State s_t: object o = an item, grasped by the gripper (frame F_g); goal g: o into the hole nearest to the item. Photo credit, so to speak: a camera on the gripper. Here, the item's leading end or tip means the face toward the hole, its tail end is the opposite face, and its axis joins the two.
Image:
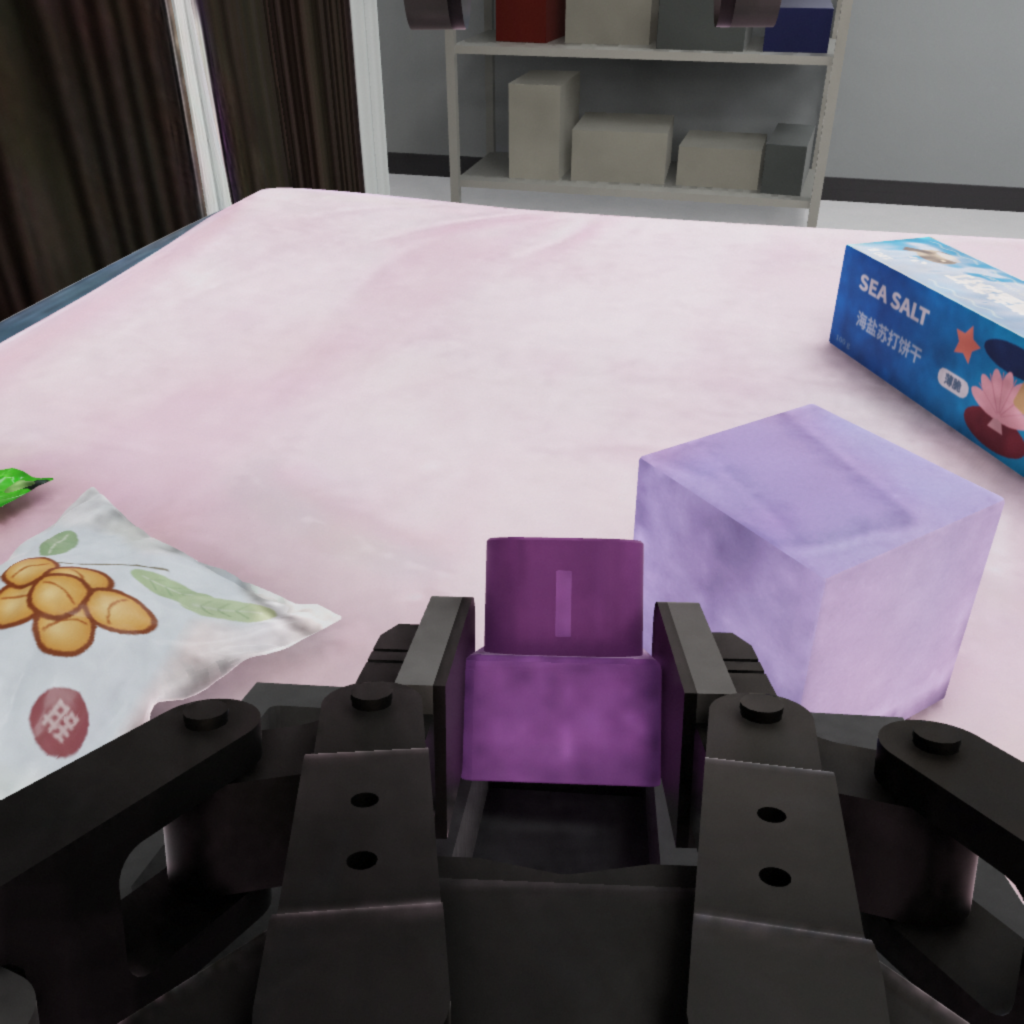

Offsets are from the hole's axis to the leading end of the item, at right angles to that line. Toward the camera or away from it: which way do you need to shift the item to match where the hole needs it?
Toward

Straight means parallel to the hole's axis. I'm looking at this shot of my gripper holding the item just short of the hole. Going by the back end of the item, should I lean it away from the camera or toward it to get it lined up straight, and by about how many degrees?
Toward the camera, 19°

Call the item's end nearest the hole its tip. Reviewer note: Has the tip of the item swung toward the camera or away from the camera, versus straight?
The tip has swung 19° toward the camera.
